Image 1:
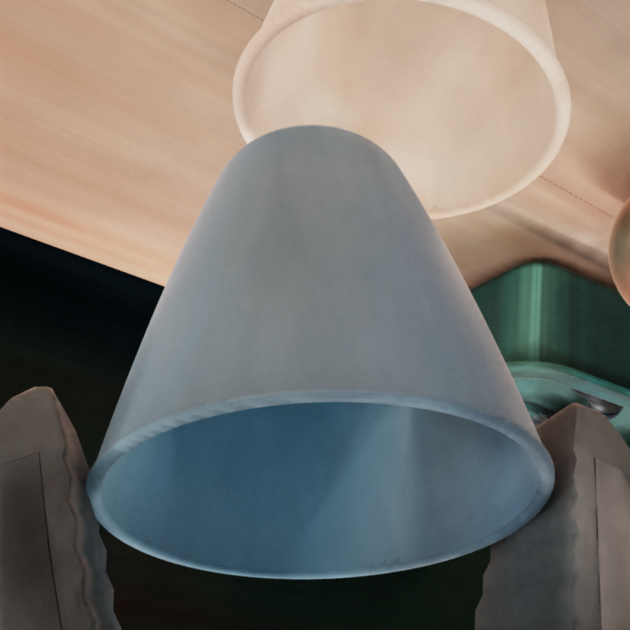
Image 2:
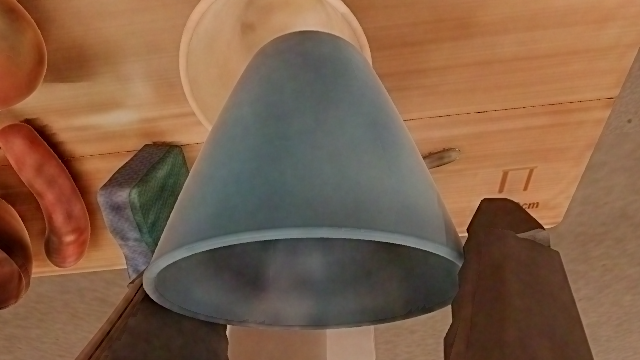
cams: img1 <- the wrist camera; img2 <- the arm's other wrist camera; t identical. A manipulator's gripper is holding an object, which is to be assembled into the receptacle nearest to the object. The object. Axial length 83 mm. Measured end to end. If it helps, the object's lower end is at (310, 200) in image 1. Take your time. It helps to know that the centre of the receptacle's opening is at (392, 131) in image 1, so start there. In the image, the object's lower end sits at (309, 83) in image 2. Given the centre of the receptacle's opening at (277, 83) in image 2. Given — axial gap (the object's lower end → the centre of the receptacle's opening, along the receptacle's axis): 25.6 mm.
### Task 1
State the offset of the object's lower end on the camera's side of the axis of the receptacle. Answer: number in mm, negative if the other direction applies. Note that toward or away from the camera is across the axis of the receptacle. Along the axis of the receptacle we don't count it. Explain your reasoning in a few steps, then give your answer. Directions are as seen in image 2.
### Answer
Image 2: leading end at (309, 83), receptacle at (277, 83)
Image 1: leading end at (310, 200), receptacle at (392, 131)
Let g be the gap along the axis, d the offset away from image 2's camera, and s the offset to the right in image 2
s ≈ 13.6 mm
In image 2 it looks -2.3 mm out along the axis: 0.4 g + 0.91 d - 0.09 s = -2.3
In image 1 it looks 19.4 mm out along the axis: 0.77 g - 0.46 d - 0.44 s = 19.4
Solving: g = 25.6 mm, d = -12.4 mm
=> +12.4

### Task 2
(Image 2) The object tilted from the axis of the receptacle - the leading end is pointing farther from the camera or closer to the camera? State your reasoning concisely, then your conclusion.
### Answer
If it were straight, the object would be seen about 23° from end-on
It's seen about 41° from end-on
Its rear end leans 41 - 23 = 18° farther from the camera, so its leading end points closer to the camera
=> Closer

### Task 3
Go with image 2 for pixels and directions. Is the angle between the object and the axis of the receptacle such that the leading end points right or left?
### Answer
Left

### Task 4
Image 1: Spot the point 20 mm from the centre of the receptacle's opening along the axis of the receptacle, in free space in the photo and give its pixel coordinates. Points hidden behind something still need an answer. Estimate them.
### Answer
(383, 192)

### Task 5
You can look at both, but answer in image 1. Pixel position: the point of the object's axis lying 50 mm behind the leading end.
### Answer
(316, 362)

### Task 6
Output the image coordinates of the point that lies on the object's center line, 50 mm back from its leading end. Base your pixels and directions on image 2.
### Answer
(310, 192)

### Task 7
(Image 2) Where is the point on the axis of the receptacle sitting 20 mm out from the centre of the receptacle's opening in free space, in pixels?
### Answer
(274, 102)

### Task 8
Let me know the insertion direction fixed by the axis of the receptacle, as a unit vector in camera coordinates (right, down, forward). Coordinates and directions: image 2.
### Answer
[-0.03, -0.62, 0.78]

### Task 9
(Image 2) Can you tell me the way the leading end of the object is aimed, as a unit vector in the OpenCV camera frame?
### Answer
[-0.02, -0.83, 0.55]

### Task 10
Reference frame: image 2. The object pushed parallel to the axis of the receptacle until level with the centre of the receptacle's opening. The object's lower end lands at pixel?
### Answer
(309, 60)

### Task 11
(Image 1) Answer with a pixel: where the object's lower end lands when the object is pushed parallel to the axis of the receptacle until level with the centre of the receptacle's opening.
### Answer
(326, 121)
